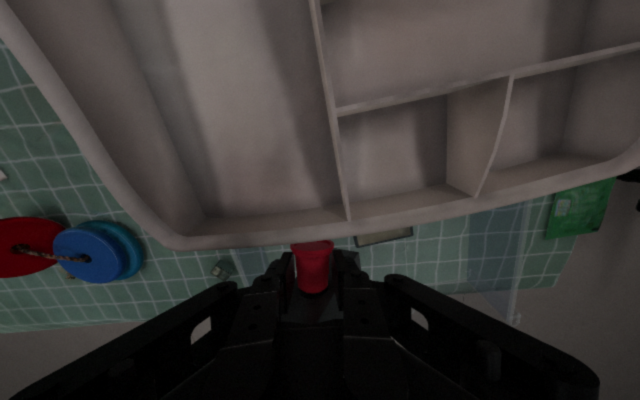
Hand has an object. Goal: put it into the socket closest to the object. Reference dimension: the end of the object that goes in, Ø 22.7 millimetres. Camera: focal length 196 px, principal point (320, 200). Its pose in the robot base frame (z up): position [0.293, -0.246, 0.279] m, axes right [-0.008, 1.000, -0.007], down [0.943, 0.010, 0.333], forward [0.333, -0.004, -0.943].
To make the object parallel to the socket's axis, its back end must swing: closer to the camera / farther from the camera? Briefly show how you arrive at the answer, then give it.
Leading end at (312, 286)
30 mm back along its center line: (312, 244)
If it were straight, that would be at (304, 250)
The difference has a component of 5.5 px farther from the camera
At about 0.81 px/mm, that's 5.5 / 0.81 = 6.8 mm
Its back end leans asin(6.8 / 30) = 13° that way, so its leading end points closer to the camera
Final answer: Closer
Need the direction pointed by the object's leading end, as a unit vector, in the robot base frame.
[0.97, 0.02, 0.26]
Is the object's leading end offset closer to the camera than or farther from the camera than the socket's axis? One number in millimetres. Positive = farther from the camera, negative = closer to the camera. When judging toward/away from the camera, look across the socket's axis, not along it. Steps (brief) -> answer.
Leading end at (312, 286), socket at (313, 285)
Gap along the axis ≈ 5.2 mm
Pushed straight in, it lands at (314, 292)
Its miss has a component of 7.0 px closer to the camera
Scale that way ≈ 1.03 px/mm
Offset = 7.0 / 1.03 = 6.8 mm
Final answer: -6.8
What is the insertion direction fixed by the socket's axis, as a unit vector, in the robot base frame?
[0.98, 0.18, 0.00]
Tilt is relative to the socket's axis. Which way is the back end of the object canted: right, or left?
It's canted right.
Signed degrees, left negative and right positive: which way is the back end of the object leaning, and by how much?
+11°
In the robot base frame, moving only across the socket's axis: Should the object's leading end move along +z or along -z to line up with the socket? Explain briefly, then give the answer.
Move right ≈ 0.8 mm, along [-0.17, 0.96, -0.20]
Move farther from the camera ≈ 6.8 mm, along [0.04, -0.20, -0.98]
z: 0.8 × -0.2 + 6.8 × -0.98 = -6.8 mm
Final answer: -z
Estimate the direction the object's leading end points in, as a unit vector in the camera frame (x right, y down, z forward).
[0.01, 1.00, 0.08]
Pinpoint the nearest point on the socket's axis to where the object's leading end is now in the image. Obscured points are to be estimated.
(312, 279)
